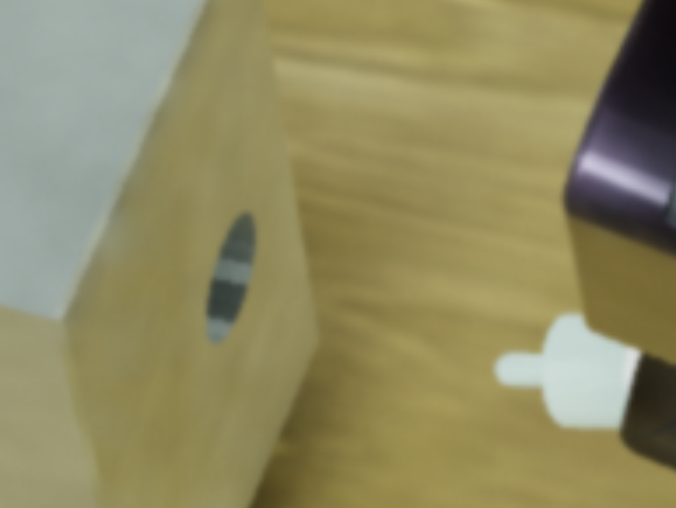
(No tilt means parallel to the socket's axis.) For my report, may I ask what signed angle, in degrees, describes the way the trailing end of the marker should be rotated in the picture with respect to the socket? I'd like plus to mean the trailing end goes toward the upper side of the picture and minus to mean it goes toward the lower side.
-12°
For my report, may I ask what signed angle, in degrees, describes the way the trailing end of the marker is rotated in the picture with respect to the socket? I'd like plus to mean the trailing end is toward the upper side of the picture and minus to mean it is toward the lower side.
+12°
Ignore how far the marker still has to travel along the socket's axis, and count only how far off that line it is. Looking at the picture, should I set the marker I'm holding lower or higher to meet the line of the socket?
higher
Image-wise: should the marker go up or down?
Up
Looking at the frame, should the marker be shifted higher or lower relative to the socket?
Higher
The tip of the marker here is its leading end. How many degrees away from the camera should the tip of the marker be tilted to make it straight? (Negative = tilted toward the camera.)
-17°
